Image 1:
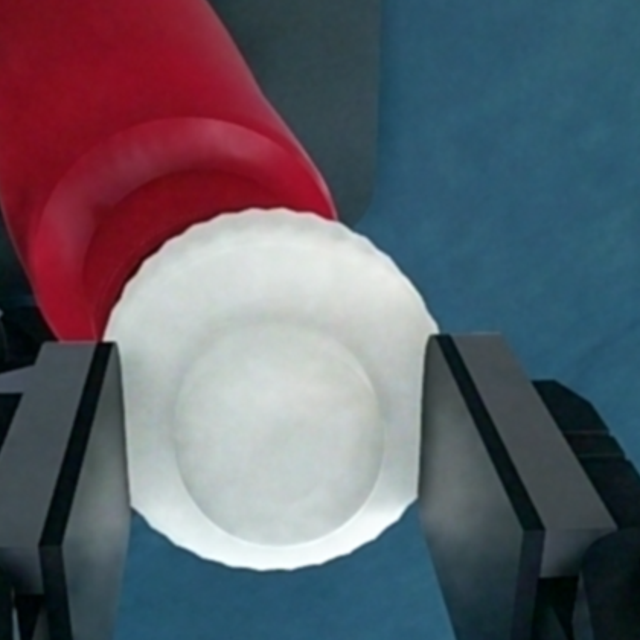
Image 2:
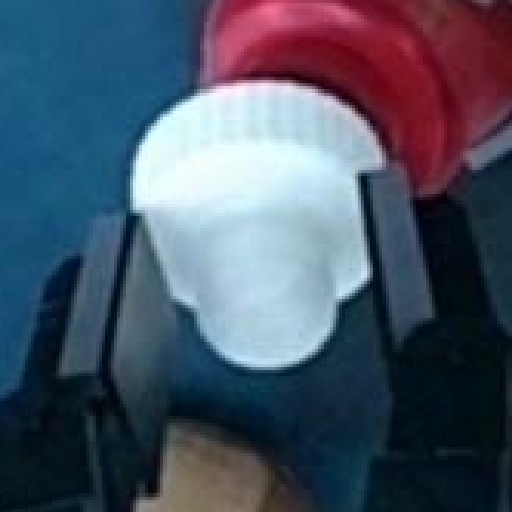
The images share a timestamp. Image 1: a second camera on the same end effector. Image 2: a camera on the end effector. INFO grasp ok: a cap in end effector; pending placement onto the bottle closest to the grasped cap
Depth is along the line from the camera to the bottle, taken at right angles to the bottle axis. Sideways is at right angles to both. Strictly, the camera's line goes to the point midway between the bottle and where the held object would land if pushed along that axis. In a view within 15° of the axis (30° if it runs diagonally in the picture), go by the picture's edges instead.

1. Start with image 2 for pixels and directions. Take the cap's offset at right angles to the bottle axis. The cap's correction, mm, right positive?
3 mm

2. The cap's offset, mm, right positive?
-3 mm

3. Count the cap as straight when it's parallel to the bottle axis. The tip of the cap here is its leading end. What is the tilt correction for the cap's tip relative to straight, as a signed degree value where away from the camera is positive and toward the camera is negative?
+9°

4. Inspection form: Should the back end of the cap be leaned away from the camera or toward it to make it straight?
The back end should be leaned 9° toward the camera.

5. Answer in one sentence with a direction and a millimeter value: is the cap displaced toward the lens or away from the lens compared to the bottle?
It is displaced 2 mm away from the lens.

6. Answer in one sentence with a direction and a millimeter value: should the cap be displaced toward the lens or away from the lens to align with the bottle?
It should be displaced 2 mm toward the lens.

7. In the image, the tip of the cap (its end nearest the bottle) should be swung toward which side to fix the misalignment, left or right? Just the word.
right
